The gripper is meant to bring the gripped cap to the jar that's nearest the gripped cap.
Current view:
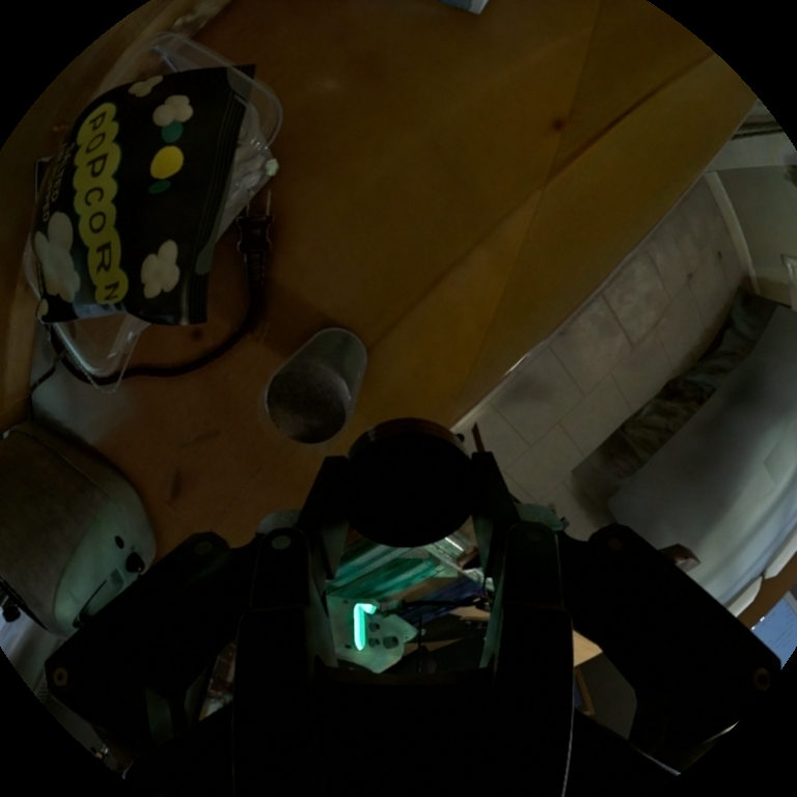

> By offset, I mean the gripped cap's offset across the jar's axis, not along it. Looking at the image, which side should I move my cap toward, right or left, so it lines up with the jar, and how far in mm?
Left, 44.6 mm
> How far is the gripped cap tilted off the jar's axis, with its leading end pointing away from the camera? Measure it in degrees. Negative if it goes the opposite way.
5
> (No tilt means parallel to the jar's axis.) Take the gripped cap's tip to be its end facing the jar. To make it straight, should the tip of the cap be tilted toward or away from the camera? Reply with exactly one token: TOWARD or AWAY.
TOWARD
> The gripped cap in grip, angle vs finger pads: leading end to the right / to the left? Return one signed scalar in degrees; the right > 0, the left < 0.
-4
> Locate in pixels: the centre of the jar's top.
(305, 407)
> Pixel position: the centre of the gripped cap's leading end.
(407, 476)
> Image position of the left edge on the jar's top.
(266, 397)
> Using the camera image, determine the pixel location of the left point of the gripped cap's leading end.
(343, 462)
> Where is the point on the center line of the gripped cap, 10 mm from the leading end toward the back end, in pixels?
(409, 493)
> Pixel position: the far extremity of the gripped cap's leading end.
(389, 524)
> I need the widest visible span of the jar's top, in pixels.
83 px
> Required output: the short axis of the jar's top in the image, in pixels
73 px
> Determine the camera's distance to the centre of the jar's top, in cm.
14.4 cm
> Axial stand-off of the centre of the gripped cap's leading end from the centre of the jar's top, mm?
35.5 mm
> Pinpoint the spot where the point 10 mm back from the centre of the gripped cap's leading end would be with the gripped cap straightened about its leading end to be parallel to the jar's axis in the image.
(408, 495)
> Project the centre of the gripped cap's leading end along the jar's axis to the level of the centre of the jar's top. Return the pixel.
(404, 428)
